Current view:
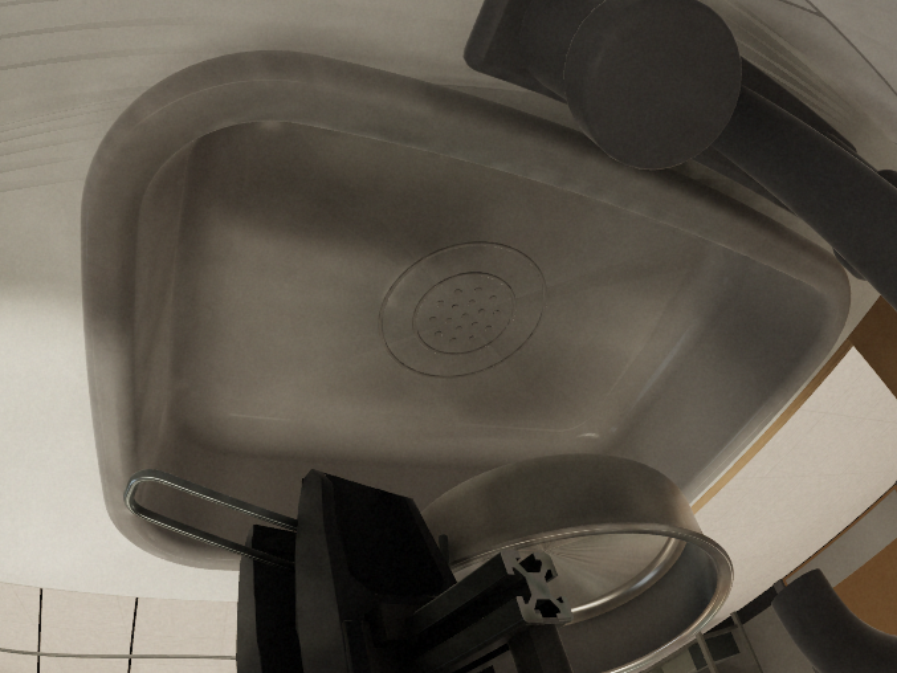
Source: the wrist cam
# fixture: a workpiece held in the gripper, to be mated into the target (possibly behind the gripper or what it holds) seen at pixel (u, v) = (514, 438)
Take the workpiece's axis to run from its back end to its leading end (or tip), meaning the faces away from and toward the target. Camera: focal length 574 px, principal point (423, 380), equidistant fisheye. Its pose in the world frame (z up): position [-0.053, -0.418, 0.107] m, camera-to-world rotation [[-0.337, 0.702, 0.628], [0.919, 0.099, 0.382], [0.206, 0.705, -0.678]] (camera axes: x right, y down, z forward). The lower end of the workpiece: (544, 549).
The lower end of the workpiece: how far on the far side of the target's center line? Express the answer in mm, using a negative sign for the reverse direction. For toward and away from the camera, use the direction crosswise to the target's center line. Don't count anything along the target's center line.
14.1

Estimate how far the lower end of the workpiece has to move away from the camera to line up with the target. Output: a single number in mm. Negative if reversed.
-14.1

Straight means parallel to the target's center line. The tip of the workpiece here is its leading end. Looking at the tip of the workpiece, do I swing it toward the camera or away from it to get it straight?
Toward

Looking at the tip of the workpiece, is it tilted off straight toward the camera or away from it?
Away

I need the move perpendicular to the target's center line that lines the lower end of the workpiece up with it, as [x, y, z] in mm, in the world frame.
[-13.1, -6.2, 0.0]

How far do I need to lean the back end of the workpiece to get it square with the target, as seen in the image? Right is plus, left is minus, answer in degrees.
7°

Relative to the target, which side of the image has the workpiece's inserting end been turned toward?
Right

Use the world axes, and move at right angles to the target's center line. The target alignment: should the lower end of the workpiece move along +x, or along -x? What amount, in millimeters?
-x, 13.1 mm

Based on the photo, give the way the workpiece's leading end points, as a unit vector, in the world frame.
[0.06, 0.21, -0.98]

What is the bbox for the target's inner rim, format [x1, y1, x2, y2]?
[134, 84, 859, 557]

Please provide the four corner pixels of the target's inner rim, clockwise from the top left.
(134, 84), (859, 304), (631, 550), (135, 557)

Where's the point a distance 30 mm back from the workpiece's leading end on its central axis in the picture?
(561, 638)

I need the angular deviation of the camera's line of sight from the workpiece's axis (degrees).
57 deg

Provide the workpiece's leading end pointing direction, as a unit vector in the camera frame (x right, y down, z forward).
[-0.03, -0.62, 0.78]

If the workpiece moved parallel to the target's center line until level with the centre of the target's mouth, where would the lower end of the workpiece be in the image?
(513, 465)

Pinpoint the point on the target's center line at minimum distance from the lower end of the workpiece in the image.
(548, 527)
